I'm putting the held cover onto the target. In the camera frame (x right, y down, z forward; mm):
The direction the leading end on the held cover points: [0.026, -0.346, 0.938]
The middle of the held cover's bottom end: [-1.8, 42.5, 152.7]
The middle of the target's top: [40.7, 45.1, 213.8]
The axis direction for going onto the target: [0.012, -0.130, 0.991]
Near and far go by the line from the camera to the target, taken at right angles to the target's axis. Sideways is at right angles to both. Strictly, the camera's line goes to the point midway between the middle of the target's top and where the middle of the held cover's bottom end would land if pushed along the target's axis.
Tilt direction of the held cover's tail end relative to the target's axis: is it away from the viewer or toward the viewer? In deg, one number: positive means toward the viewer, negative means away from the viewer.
-12
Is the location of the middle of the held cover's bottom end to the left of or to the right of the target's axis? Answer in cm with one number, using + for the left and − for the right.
3.8
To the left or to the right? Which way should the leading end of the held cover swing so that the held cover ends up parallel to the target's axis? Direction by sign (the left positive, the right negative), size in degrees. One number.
4
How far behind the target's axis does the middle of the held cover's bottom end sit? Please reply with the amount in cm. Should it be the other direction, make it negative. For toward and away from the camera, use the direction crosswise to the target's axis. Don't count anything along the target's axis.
-2.1
